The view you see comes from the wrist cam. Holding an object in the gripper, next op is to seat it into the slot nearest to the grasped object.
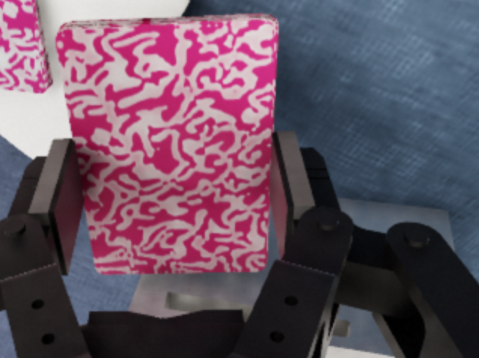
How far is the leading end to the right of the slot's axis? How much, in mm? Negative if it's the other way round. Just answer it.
-24
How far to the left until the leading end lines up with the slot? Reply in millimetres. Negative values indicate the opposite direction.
-24
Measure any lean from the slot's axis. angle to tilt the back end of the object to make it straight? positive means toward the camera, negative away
+4°
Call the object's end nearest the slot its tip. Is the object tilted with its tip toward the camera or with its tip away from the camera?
It's tilted 4° with its tip toward the camera.
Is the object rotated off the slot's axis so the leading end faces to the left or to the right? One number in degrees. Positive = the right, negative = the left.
0
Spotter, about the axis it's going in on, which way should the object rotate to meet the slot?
Clockwise
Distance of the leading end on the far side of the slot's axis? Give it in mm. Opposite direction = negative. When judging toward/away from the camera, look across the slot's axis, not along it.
13
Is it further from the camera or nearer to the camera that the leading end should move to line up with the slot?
Nearer
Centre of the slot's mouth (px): [254, 314]
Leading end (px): [180, 270]
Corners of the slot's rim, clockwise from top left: [167, 292], [350, 320], [350, 338], [162, 308]
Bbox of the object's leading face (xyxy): [98, 264, 264, 276]
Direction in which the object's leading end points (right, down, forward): [0.07, 0.83, 0.55]
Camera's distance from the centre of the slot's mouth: 20.4 cm
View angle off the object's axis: 47 deg
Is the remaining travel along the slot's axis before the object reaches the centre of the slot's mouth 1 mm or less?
No
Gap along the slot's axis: 7 mm
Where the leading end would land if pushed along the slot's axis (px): [181, 284]
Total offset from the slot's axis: 27 mm
